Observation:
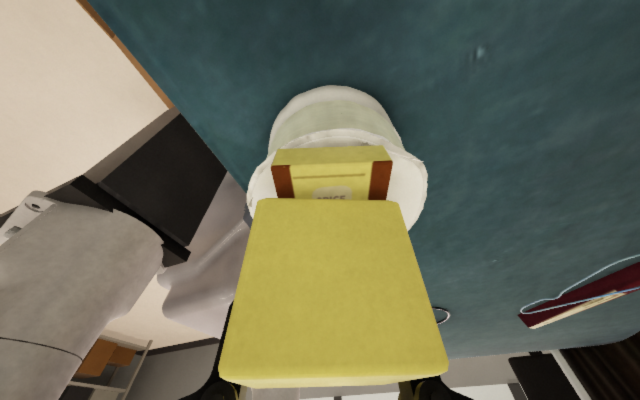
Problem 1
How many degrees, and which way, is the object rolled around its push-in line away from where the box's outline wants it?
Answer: 7° clockwise.
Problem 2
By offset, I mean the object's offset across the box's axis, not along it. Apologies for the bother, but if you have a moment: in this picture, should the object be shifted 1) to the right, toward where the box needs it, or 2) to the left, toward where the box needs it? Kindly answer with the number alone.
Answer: 1
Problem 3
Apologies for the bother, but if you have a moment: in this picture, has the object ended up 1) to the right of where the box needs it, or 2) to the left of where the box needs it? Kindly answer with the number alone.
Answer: 2
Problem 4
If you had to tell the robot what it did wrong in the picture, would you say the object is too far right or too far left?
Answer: I'd say it's too far left.
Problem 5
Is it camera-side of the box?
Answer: Yes.
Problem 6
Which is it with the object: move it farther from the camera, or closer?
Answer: Move it farther from the camera, 11 mm.
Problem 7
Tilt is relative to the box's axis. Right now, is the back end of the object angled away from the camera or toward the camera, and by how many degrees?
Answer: Away from the camera, 6 degrees
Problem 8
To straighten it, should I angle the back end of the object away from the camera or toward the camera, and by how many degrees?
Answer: Toward the camera, 6 degrees
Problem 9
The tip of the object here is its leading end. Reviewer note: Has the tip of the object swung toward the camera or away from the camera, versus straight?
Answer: The tip has swung 6° toward the camera.
